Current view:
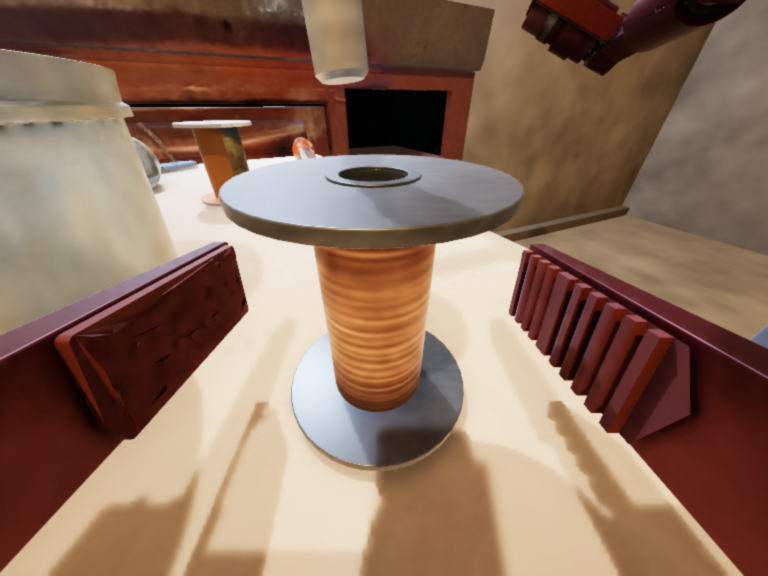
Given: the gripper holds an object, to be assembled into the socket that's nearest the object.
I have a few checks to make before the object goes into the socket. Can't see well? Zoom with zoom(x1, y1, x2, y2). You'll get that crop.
zoom(200, 0, 450, 250)
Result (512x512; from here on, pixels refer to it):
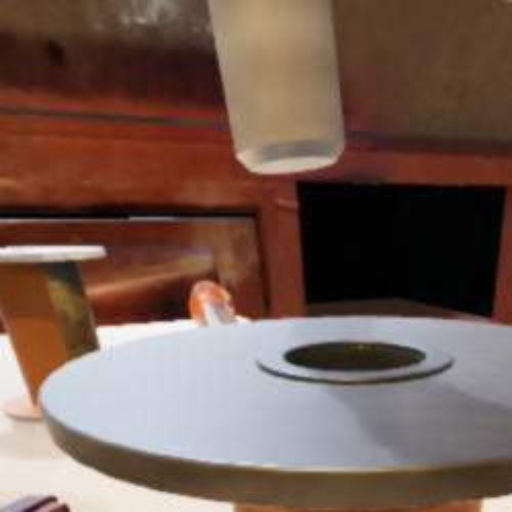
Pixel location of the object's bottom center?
(293, 165)
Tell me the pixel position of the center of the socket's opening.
(355, 354)
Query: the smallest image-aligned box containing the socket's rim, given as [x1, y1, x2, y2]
[284, 340, 426, 371]
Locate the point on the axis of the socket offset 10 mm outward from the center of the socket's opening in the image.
(353, 231)
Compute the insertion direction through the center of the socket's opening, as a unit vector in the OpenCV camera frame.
[0.00, 0.82, 0.57]
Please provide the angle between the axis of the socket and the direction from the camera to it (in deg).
79 degrees
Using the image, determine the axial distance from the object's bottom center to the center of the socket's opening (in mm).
14.9 mm
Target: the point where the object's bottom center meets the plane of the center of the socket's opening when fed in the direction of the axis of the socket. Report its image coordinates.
(305, 340)
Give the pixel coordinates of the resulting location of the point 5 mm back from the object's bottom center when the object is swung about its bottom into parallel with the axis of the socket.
(288, 92)
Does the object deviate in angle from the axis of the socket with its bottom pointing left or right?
right
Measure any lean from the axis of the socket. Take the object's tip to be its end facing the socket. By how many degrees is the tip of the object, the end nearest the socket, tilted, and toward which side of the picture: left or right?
5° to the right
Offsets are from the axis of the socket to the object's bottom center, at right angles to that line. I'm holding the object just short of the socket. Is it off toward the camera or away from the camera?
It's off away from the camera.
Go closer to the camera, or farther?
Closer.
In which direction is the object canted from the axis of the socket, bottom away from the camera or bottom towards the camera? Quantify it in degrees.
towards, 4 degrees
